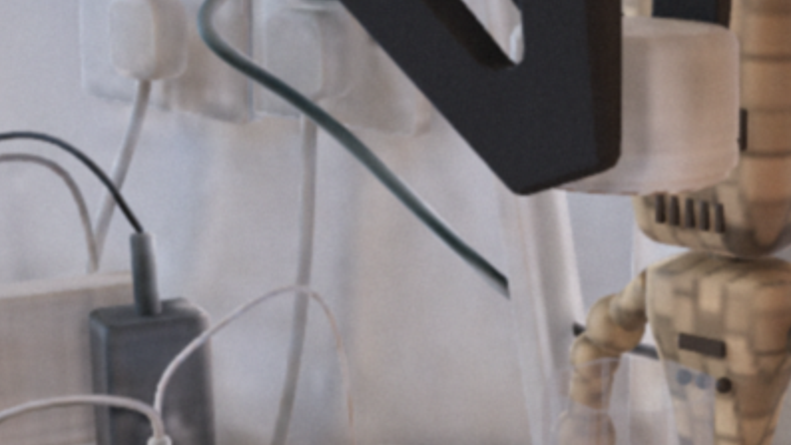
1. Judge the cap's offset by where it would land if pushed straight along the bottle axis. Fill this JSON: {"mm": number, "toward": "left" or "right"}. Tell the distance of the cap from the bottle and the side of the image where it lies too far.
{"mm": 1.6, "toward": "left"}
